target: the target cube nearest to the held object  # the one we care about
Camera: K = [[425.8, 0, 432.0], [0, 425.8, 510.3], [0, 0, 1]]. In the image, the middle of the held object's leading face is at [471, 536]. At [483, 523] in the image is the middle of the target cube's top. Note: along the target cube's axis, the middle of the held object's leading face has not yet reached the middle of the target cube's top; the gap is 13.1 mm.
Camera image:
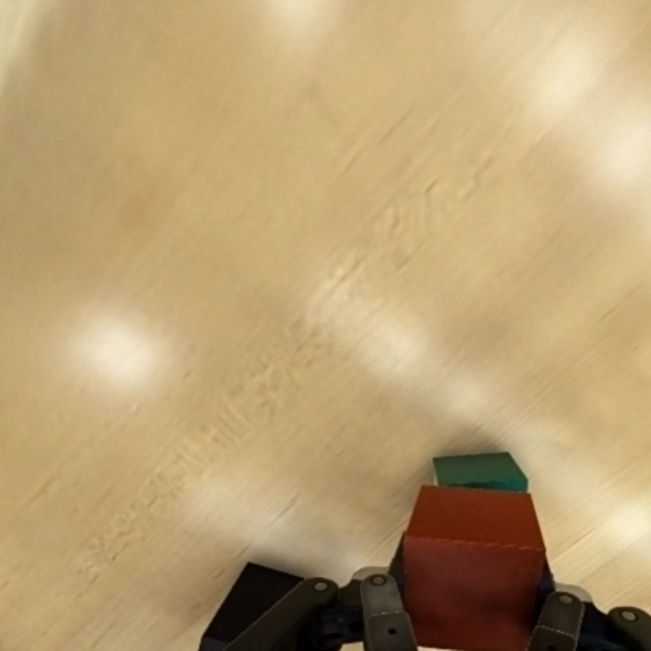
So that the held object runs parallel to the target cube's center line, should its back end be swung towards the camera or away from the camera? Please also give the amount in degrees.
3.0 degrees away

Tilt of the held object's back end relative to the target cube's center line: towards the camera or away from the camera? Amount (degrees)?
3.0 degrees towards

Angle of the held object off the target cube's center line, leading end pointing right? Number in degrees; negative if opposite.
8.6

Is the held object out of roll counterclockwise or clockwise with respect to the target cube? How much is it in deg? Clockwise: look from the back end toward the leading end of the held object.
5.6 degrees clockwise

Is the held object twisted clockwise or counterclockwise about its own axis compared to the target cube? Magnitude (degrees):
5.6 degrees clockwise

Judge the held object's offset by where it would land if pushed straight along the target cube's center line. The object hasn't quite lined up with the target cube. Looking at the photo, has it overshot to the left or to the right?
It has overshot to the left.
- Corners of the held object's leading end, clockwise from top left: [421, 483], [531, 492], [517, 585], [418, 576]
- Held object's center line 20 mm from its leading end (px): [470, 558]
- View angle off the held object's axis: 28.4 degrees
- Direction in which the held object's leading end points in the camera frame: [0.10, -0.42, 0.90]
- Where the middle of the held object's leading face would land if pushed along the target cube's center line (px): [467, 524]
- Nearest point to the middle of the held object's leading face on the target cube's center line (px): [488, 535]
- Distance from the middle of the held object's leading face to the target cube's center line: 8.2 mm
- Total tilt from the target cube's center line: 9.1 degrees
